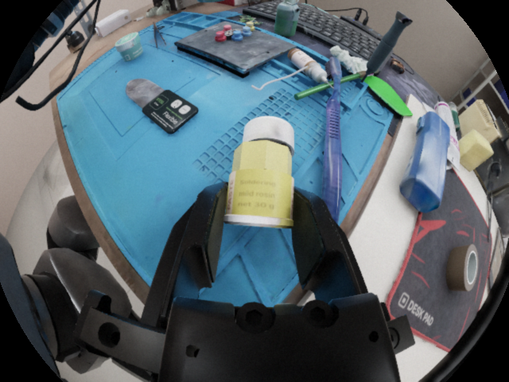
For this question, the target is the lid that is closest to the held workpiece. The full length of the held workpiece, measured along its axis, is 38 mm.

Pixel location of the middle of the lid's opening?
(267, 152)

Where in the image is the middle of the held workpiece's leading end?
(263, 152)

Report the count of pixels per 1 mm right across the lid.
1.5

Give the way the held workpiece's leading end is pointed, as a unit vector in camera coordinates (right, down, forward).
[0.08, -0.98, 0.19]

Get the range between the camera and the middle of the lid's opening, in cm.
12.2 cm

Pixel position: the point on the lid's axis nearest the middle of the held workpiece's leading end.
(266, 168)

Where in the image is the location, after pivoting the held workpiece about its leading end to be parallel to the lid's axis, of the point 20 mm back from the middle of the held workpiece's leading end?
(260, 188)

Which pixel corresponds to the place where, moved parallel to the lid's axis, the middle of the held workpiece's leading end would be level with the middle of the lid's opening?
(264, 134)

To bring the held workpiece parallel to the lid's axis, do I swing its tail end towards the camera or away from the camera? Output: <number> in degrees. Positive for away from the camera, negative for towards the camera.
-6.0

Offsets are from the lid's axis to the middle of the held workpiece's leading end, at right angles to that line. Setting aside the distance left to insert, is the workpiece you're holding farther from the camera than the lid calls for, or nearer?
Nearer

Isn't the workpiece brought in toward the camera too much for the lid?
Yes

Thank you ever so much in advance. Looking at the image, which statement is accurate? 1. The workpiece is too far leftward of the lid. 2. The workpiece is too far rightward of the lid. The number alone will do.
1
